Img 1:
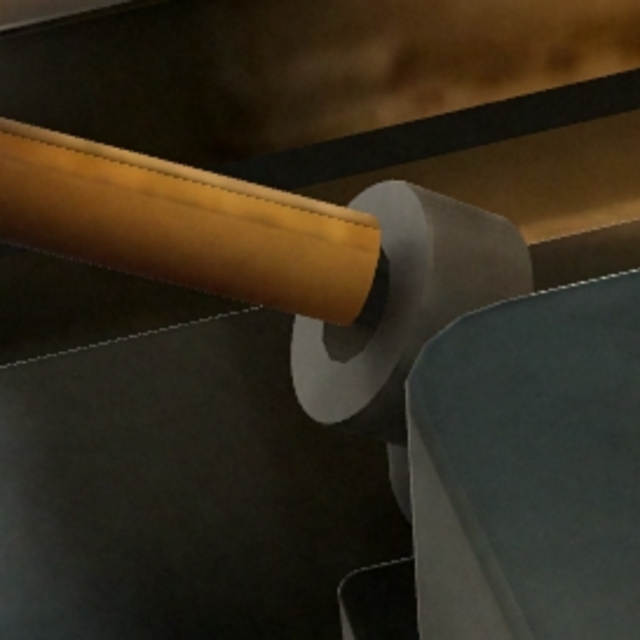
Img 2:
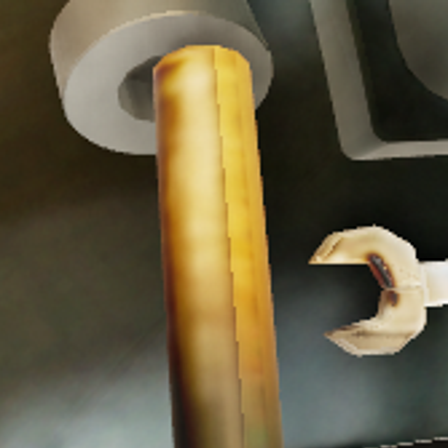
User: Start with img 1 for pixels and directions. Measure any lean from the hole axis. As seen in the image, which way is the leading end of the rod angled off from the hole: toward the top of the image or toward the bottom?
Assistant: top

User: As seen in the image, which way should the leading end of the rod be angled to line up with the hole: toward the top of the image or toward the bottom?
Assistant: bottom

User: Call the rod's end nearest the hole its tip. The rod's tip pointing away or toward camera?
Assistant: toward

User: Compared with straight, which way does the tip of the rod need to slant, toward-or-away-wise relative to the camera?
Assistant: Away from the camera

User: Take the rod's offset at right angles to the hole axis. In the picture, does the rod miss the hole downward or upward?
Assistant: It misses upward in the picture.

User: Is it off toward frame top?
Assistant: Yes

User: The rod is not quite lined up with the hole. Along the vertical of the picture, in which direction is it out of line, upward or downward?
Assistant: Upward

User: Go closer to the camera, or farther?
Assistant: Farther.
